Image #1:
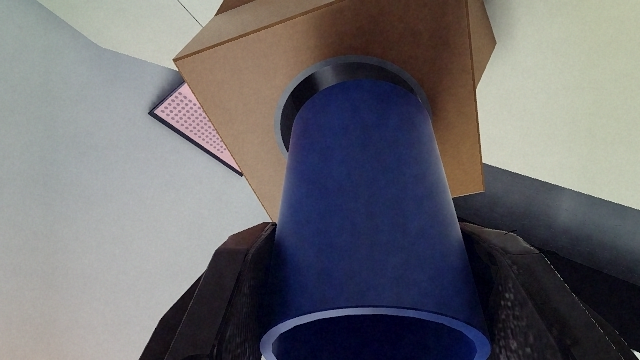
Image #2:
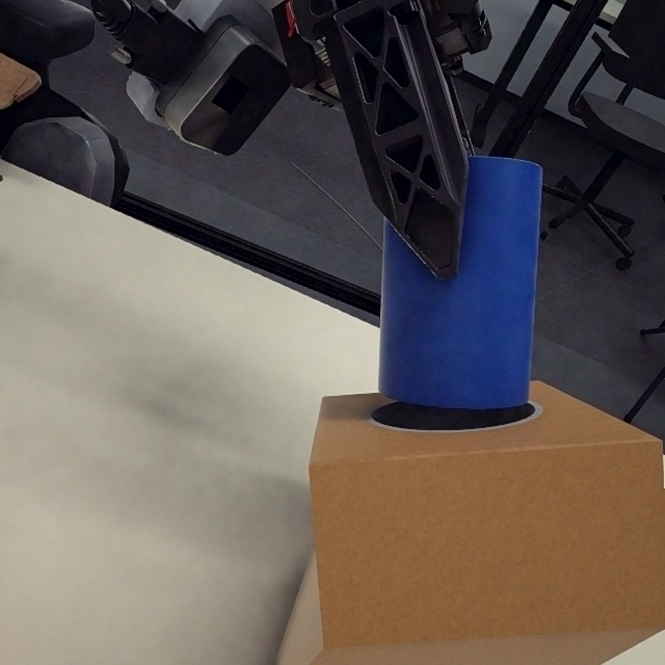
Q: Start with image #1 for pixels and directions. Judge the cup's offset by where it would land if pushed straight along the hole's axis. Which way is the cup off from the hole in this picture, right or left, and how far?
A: Right, 3.2 mm
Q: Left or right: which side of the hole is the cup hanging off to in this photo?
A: right
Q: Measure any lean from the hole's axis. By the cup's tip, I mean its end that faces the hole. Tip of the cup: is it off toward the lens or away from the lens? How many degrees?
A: Toward the lens, 6.2°
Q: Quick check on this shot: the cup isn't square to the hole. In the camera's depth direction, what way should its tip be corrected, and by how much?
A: Away from the camera, 6.2°
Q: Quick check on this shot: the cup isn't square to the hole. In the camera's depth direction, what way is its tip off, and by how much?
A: Toward the camera, 6.2°
